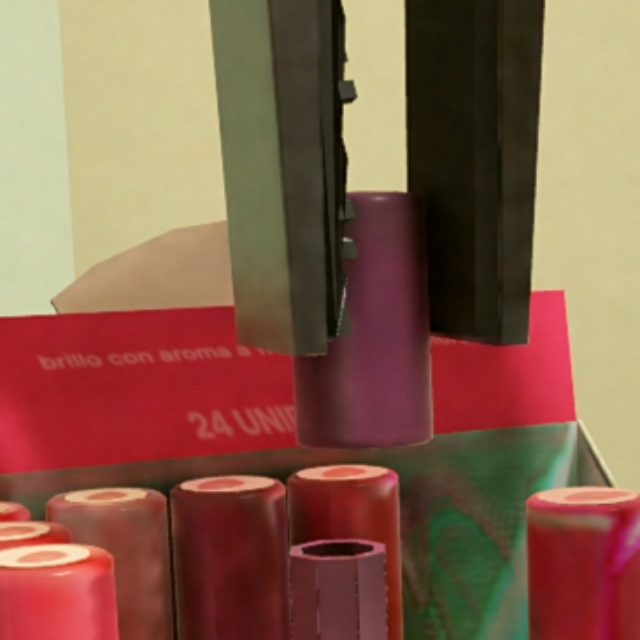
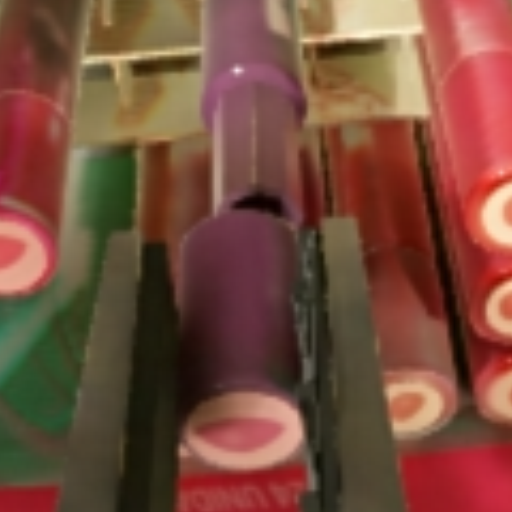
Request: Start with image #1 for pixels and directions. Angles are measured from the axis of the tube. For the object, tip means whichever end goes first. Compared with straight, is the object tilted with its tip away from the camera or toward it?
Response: It's tilted with its tip toward the camera.
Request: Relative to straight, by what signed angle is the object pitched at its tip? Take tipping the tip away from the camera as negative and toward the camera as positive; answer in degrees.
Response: +3°
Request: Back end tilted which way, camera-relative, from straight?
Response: Away from the camera.
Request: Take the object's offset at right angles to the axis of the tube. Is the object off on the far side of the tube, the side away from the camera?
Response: No
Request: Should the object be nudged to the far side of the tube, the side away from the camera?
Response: Yes
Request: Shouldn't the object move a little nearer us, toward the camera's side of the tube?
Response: No
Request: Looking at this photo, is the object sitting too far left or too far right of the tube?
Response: It's sitting too far right.
